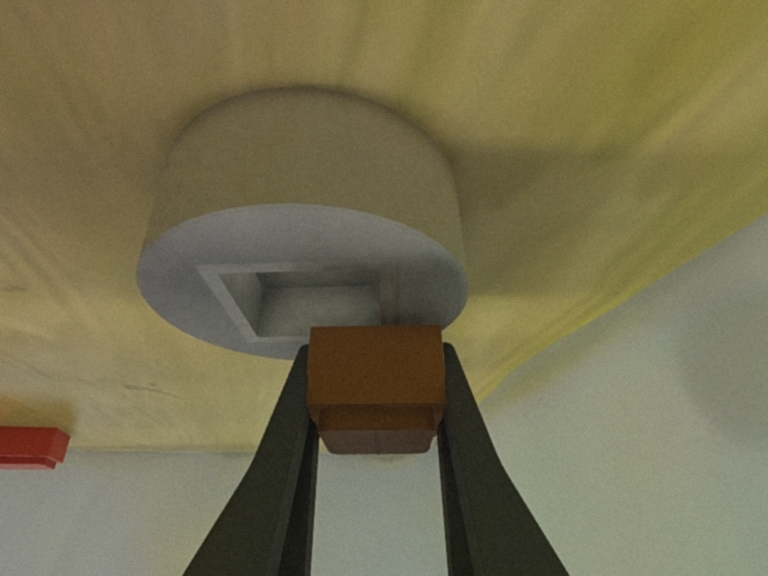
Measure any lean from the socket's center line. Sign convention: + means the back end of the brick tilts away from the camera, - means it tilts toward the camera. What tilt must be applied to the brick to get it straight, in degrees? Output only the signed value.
+1.9
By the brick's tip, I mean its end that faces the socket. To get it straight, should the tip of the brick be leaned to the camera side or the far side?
Lean it 1.9° to the camera side.
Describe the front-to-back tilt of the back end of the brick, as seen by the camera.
Leaning toward the camera
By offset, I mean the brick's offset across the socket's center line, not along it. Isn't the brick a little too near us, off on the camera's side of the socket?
No
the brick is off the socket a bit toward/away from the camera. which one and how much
away, 20.9 mm
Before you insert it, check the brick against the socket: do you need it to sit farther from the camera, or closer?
Closer
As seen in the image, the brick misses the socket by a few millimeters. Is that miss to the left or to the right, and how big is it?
To the right, 16.9 mm
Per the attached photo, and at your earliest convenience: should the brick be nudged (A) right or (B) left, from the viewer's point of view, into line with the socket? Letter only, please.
B
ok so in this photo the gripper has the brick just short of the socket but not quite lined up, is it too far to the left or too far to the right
too far to the right
